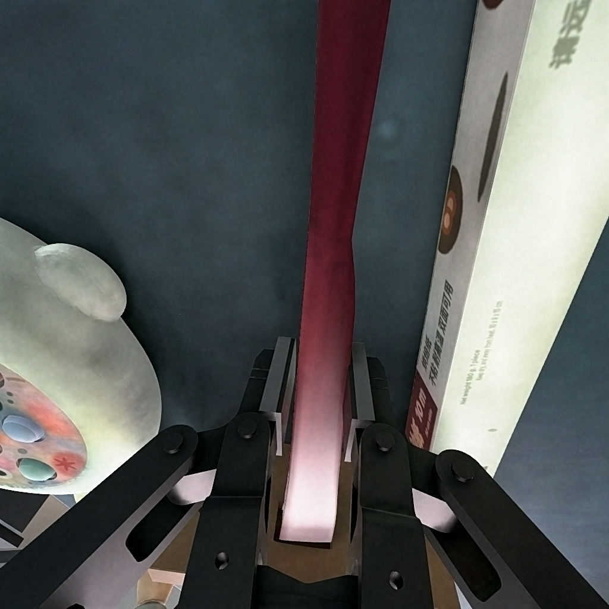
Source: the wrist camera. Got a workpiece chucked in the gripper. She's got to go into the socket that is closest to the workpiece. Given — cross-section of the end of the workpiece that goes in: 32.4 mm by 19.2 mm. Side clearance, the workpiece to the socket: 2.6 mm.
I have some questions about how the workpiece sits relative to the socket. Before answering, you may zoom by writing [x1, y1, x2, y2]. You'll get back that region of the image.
[180, 410, 370, 600]
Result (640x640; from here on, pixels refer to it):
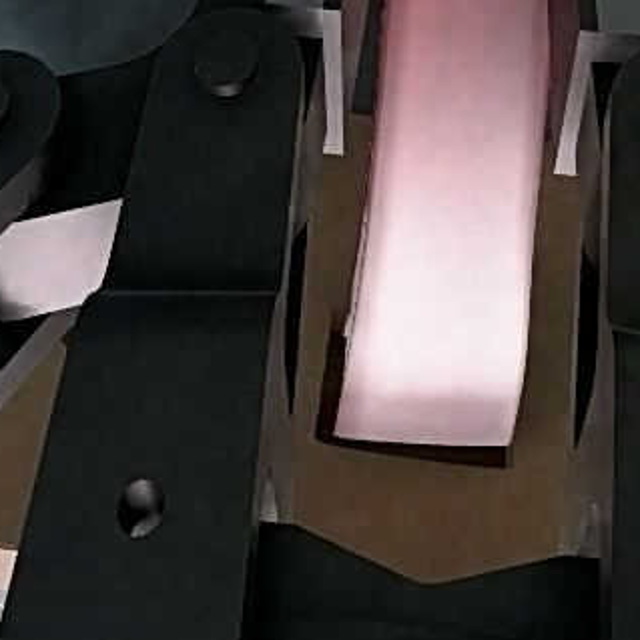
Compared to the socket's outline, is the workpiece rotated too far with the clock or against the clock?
against
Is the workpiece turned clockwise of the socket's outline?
No.
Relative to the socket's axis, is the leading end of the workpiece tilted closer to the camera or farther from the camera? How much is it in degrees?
Farther, 1.1 degrees
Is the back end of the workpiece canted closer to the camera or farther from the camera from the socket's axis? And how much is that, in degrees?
Closer, 1.1 degrees
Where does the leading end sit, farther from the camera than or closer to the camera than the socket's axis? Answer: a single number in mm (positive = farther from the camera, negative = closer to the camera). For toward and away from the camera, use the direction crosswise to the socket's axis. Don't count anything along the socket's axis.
-1.7
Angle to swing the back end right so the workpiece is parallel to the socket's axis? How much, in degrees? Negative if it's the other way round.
3.1
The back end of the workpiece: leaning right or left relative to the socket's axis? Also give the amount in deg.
Left, 3.1 degrees
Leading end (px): [423, 385]
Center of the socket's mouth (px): [417, 384]
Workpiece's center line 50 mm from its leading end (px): [435, 248]
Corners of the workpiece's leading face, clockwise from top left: [342, 327], [505, 335], [510, 448], [333, 440]
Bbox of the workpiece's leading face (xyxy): [333, 327, 510, 448]
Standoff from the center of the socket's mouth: 4.4 mm
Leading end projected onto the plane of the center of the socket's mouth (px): [420, 395]
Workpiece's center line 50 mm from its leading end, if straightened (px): [452, 247]
